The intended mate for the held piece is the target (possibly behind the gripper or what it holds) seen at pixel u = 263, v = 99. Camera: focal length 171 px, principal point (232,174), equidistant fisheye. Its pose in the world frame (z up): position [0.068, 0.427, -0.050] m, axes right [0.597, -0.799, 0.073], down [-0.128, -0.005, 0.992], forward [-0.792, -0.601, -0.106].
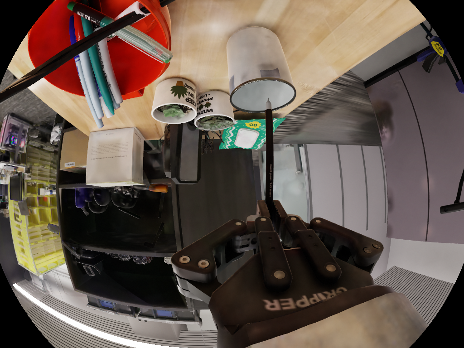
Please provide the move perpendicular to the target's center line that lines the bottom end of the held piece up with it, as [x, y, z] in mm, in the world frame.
[-8.7, -2.7, 0.0]
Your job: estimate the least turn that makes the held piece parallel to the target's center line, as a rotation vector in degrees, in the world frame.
[3, 6, 0]
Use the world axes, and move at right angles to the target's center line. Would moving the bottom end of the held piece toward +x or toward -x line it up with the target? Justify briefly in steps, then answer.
Move to the right ≈ -5.2 mm, along [0.79, -0.62, 0.00]
Move away from the viewer ≈ 7.5 mm, along [-0.62, -0.79, 0.00]
x: -5.2 × 0.79 + 7.5 × -0.62 = -8.8 mm
Answer: -x
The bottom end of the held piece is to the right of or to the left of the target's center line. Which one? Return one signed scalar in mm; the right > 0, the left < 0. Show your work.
Leading end at (268,97), target at (263,99)
Gap along the axis ≈ 3.6 mm
Pushed straight in, it lands at (267,95)
Its miss has a component of 4.8 px to the right
Scale that way ≈ 0.92 px/mm
Offset = 4.8 / 0.92 = 5.2 mm
Answer: +5.2
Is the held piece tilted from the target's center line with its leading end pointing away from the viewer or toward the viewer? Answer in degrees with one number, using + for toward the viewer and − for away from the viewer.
+1
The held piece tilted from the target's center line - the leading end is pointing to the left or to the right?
right
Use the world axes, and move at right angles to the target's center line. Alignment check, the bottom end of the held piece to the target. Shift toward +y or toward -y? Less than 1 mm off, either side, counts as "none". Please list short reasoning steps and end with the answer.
Move to the right ≈ -5.2 mm, along [0.79, -0.62, 0.00]
Move away from the viewer ≈ 7.5 mm, along [-0.62, -0.79, 0.00]
y: -5.2 × -0.62 + 7.5 × -0.79 = -2.7 mm
Answer: -y
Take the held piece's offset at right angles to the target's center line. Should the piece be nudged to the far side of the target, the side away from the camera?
Yes
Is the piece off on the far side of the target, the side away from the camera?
No
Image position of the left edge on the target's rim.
(232,104)
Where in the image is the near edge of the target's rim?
(259,80)
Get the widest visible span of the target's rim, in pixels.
63
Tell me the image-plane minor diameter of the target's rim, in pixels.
32
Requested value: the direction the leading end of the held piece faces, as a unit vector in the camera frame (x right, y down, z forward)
[0.02, -1.00, 0.05]
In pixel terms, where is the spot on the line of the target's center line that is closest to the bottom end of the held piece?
(263,101)
